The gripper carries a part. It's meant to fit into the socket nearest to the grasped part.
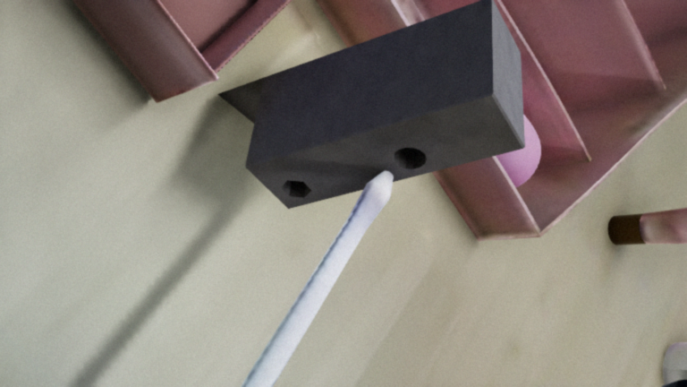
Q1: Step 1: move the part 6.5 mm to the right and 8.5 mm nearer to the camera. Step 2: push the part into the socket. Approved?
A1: No. Swing the part's tail end 21° to the right and 6° further from the camera, pivoting on its leading end. Then make that move, and push it straight in.
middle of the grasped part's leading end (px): [387, 175]
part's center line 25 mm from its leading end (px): [354, 229]
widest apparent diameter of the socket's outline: 34 px
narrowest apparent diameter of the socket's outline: 21 px
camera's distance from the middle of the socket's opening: 24.9 cm
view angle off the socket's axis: 52°
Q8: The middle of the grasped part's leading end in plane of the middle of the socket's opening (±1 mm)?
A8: yes
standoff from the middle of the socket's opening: 0.7 mm
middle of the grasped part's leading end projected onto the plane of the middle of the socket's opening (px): [388, 173]
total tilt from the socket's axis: 22°
